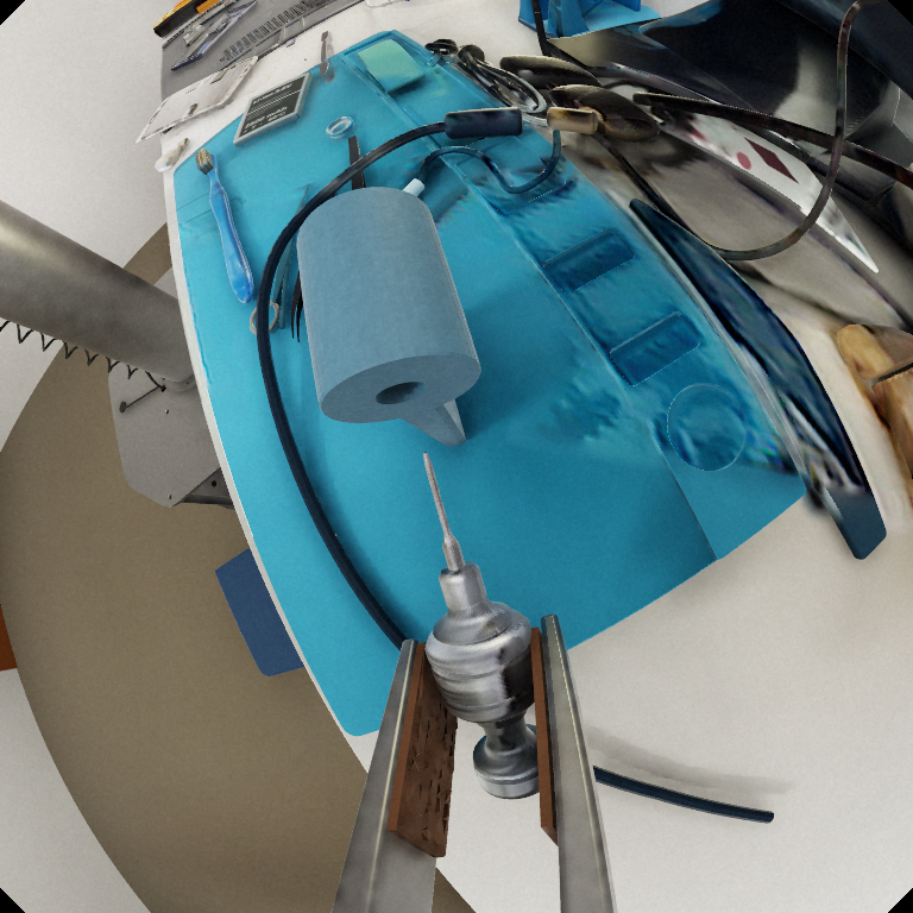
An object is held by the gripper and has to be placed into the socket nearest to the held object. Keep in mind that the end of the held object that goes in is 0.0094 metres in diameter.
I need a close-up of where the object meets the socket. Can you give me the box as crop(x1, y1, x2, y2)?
crop(230, 290, 540, 600)
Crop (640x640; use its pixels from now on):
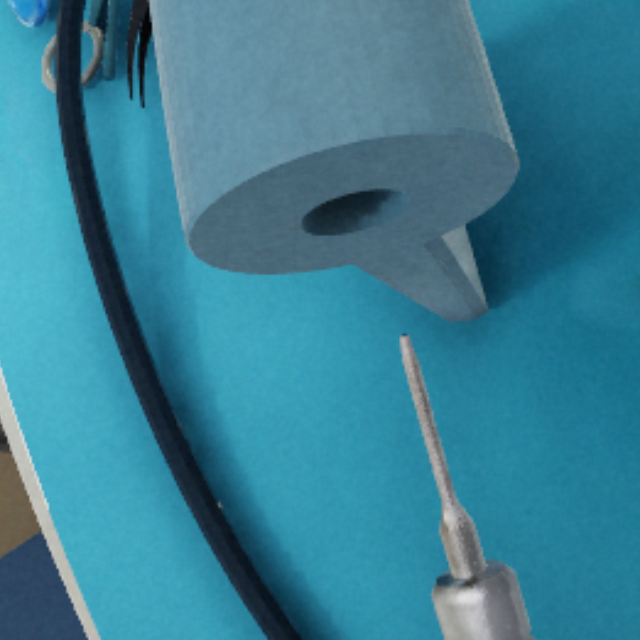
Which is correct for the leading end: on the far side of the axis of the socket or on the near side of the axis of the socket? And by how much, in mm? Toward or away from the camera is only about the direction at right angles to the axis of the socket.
near side, 4 mm
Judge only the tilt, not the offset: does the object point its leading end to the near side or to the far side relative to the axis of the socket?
near side
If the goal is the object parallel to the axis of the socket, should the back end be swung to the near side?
yes
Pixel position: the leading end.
(403, 333)
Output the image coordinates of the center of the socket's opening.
(355, 213)
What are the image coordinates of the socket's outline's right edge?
(409, 200)
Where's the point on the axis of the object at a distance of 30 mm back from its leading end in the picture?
(478, 603)
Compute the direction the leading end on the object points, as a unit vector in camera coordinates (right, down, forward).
[-0.26, -0.96, -0.06]
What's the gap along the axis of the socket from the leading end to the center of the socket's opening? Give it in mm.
15 mm
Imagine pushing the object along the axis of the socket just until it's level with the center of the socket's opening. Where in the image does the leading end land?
(369, 197)
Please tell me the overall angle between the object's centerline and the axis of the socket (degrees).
13.8°
